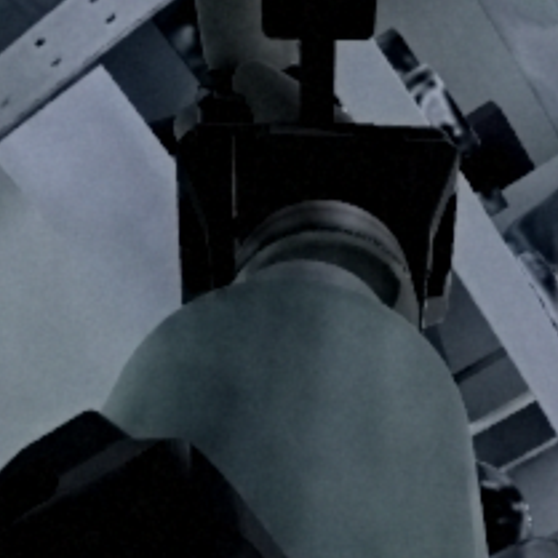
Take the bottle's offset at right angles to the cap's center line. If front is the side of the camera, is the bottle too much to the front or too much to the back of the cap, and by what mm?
Too much to the front, 2.4 mm.
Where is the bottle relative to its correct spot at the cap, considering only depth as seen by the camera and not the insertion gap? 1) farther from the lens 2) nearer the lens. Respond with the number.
2
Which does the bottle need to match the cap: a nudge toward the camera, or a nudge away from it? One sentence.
It needs a nudge away from the camera.
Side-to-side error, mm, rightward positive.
-4.3 mm
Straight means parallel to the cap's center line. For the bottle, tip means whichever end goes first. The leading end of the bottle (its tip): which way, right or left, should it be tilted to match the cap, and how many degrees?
Left, 4°
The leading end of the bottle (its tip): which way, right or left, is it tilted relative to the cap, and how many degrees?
Right, 4°
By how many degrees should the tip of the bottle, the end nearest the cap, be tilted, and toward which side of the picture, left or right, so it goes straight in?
4° to the left
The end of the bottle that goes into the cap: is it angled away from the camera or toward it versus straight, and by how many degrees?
Toward the camera, 2°
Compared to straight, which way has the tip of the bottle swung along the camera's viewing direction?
Toward the camera
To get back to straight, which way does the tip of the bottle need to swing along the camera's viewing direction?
Away from the camera
